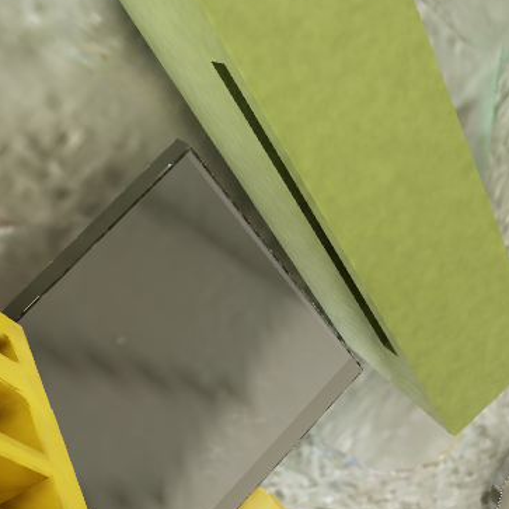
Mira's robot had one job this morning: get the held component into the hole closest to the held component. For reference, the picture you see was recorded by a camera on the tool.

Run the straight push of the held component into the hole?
No. Tilt the held component's back end 6 deg toward the top of the picture, pivoting on its leading end. Twist it 9 deg anticlockwise, as seen from its back end. Shift the held component 3 mm toward the top of the picture and 3 mm nearer to the camera. Then guide it straight in.
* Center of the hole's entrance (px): [319, 232]
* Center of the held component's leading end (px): [289, 277]
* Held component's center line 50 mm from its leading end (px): [115, 461]
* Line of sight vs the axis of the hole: 76 deg

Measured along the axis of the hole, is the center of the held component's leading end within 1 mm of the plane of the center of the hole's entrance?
No
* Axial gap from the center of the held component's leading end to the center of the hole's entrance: 10 mm
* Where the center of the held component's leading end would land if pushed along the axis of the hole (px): [326, 245]
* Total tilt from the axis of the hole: 6 deg
